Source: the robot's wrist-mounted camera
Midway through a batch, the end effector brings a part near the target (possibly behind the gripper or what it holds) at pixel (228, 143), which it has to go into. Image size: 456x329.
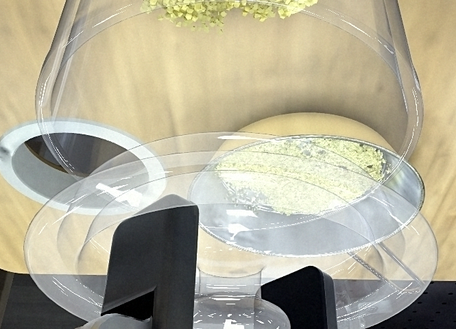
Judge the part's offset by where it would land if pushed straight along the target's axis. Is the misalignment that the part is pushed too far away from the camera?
Yes

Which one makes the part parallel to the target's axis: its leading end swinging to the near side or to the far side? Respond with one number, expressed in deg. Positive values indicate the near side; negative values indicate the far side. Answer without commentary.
1

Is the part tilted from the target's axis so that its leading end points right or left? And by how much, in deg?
1° left
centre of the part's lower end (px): (230, 224)
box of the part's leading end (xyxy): [74, 127, 389, 288]
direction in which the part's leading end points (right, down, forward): [0.01, -0.81, 0.58]
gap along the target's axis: 11.5 mm
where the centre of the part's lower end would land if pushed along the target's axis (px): (232, 184)
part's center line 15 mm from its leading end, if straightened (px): (228, 282)
